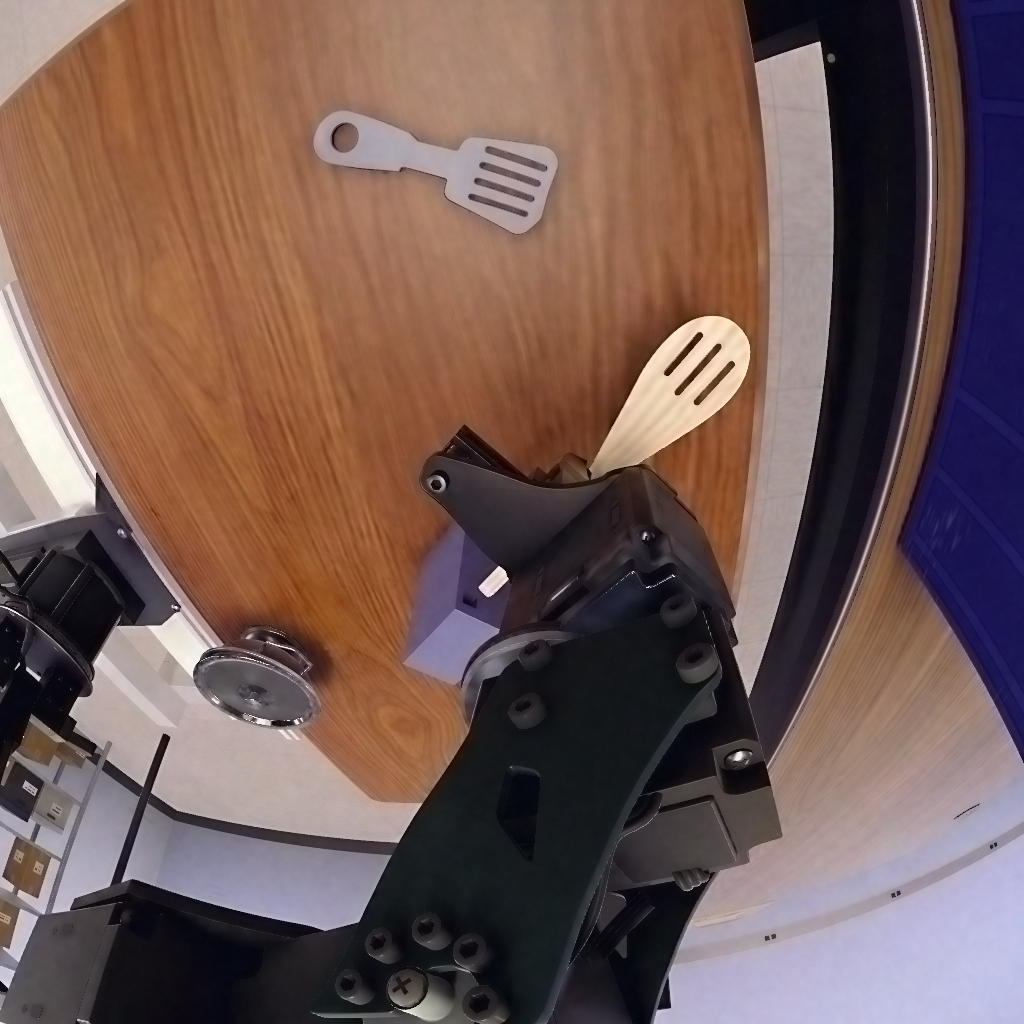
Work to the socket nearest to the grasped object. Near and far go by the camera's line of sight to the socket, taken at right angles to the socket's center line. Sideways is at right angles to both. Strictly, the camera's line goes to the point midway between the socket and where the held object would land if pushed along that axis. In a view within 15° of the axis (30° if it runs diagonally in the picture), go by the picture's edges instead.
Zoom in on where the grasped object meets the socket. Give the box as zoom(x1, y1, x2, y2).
zoom(410, 560, 510, 660)
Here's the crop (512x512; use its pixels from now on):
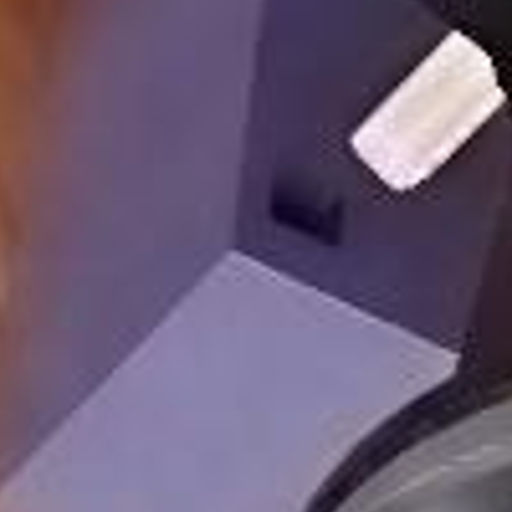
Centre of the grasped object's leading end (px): (387, 159)
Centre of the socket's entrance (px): (307, 204)
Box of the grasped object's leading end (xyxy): [345, 121, 428, 198]
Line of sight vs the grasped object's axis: 57°
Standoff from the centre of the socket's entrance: 9.7 mm
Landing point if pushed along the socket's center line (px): (324, 222)
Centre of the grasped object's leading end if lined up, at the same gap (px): (369, 140)
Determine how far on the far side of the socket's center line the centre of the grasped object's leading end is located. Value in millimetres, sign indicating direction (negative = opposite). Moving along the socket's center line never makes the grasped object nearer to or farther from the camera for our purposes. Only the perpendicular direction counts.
-0.2
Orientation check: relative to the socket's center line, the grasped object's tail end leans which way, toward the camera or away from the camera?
Away
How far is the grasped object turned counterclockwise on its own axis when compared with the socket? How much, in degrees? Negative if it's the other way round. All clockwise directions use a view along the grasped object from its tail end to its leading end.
-34
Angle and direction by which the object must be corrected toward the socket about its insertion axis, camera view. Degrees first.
34° counterclockwise
